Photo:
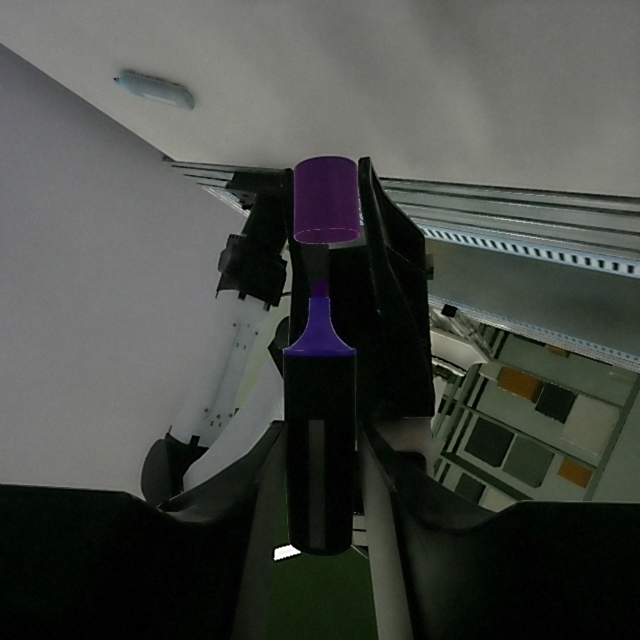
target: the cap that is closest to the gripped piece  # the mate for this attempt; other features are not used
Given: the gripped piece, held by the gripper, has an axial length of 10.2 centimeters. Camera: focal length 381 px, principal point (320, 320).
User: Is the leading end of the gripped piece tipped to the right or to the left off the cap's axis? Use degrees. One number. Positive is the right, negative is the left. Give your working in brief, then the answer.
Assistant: Leading end at (319, 280)
50 mm back along its center line: (320, 412)
If it were straight, that would be at (321, 416)
The difference has a component of 2.0 px to the left
At about 2.73 px/mm, that's 2.0 / 2.73 = 0.7 mm
Its tail end leans asin(0.7 / 50) = 1° that way, so its leading end points to the right
Final answer: 1
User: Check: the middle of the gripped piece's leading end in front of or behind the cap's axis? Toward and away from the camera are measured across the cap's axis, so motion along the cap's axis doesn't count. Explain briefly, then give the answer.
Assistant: Leading end at (319, 280), cap at (327, 236)
Gap along the axis ≈ 19.9 mm
Pushed straight in, it lands at (318, 229)
Its miss has a component of 6.8 px toward the viewer
Scale that way ≈ 0.98 px/mm
Offset = 6.8 / 0.98 = 6.9 mm
Final answer: in front
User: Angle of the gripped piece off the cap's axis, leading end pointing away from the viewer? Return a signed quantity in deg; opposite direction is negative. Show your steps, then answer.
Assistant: If it were straight, the gripped piece would be seen about 75° from end-on
It's seen about 85° from end-on
Its tail end leans 85 - 75 = 10° away from the viewer, so its leading end points toward the viewer
Final answer: -10
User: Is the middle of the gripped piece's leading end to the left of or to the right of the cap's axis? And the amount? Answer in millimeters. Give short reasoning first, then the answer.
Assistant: Leading end at (319, 280), cap at (327, 236)
Gap along the axis ≈ 19.9 mm
Pushed straight in, it lands at (318, 229)
Its miss has a component of 8.2 px to the left
Scale that way ≈ 2.54 px/mm
Offset = 8.2 / 2.54 = 3.2 mm
Final answer: left, 3.2 mm
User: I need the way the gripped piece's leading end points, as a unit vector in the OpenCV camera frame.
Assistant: [0.00, -1.00, -0.01]
